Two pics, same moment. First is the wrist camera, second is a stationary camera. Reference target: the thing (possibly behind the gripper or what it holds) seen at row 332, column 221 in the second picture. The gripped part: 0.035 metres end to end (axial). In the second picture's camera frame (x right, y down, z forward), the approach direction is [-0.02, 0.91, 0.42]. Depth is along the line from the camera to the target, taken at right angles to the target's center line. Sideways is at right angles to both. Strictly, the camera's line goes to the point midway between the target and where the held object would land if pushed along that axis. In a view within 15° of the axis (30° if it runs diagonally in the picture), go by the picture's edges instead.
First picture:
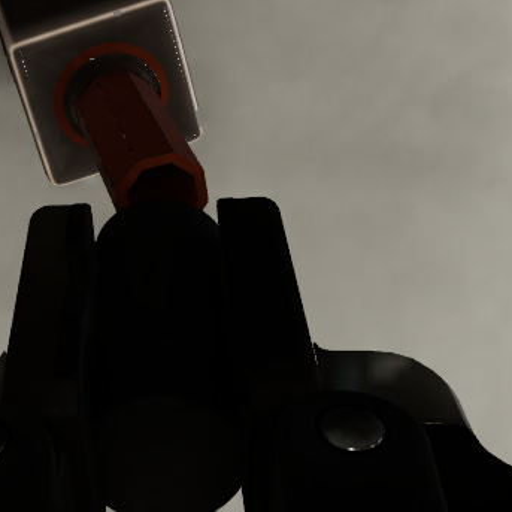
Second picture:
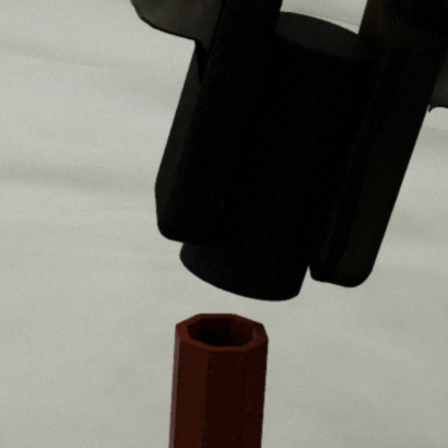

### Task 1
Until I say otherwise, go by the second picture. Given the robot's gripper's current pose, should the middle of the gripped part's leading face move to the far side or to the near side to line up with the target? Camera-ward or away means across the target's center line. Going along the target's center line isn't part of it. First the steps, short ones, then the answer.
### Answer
The second picture: leading end at (239, 274), target at (221, 332)
The first picture: leading end at (161, 254), target at (162, 196)
Let g be the gap along the axis, d the offset away from the second picture's camera, and s the offset to the right in the second picture
s ≈ 1.8 mm
In the second picture it looks 7.9 mm out along the axis: 0.91 g + 0.41 d = 7.9
In the first picture it looks 6.3 mm out along the axis: 0.53 g + 0.77 d - 0.35 s = 6.3
Solving: g = 6.7 mm, d = 4.4 mm
Final answer: Near side
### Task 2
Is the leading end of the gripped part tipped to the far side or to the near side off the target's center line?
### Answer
Near side
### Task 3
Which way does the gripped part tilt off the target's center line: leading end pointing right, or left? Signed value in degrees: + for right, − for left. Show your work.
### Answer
Leading end at (239, 274)
30 mm back along its center line: (307, 68)
If it were straight, that would be at (252, 64)
The difference has a component of 55.0 px right
At about 7.68 px/mm, that's 55.0 / 7.68 = 7.2 mm
Its back end leans asin(7.2 / 30) = 14° that way, so its leading end points left
Final answer: -14
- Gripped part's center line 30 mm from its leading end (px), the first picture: (162, 427)
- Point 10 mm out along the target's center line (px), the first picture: (183, 235)
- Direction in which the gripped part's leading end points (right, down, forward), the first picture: [0.05, -0.41, 0.91]
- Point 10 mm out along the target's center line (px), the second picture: (225, 263)
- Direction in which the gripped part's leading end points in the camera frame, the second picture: [-0.26, 0.89, 0.38]
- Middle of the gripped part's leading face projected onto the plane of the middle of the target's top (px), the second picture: (236, 319)
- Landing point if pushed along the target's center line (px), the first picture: (148, 228)
